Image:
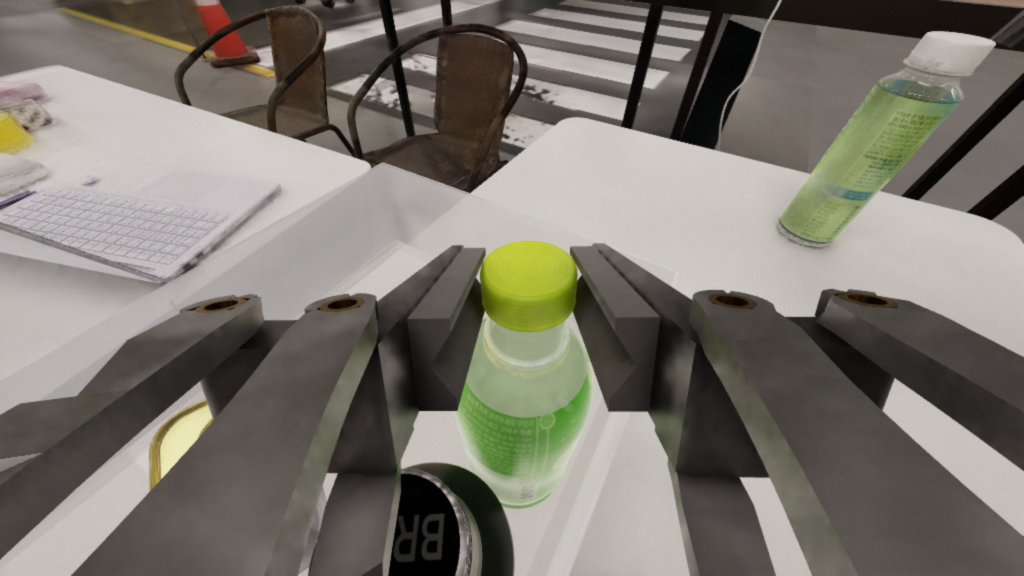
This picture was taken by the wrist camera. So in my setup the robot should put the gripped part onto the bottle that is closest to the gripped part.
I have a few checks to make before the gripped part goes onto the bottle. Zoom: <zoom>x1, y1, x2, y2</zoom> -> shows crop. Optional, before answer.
<zoom>440, 240, 580, 380</zoom>
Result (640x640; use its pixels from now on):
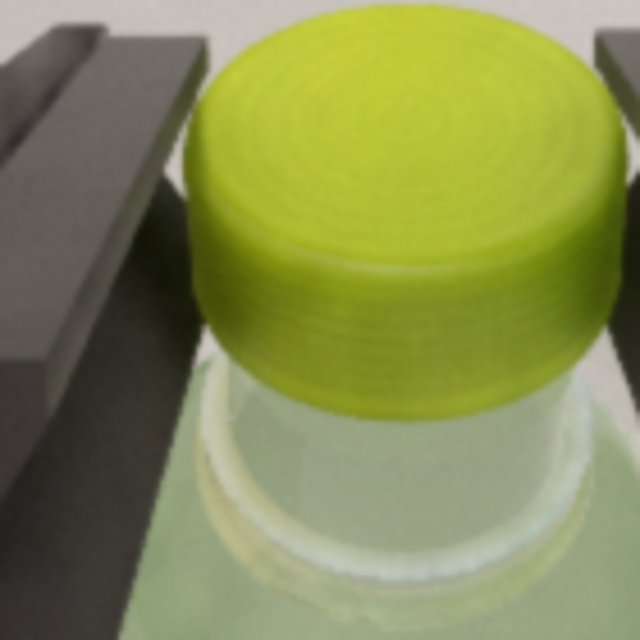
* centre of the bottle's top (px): (404, 314)
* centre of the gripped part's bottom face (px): (404, 260)
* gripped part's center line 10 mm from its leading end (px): (404, 153)
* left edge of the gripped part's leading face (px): (195, 252)
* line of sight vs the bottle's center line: 39°
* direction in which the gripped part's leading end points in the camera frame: [0.04, 0.74, 0.67]
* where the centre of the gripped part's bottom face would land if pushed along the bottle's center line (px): (402, 285)
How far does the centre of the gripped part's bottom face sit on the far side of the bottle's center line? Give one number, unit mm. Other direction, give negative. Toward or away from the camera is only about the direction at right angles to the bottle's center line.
3
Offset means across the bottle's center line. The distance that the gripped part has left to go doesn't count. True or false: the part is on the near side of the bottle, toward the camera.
False
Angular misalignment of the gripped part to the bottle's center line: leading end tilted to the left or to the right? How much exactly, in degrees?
4° right
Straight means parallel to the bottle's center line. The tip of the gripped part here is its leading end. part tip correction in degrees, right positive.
-4
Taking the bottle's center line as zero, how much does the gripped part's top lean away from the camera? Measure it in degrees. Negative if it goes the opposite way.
6
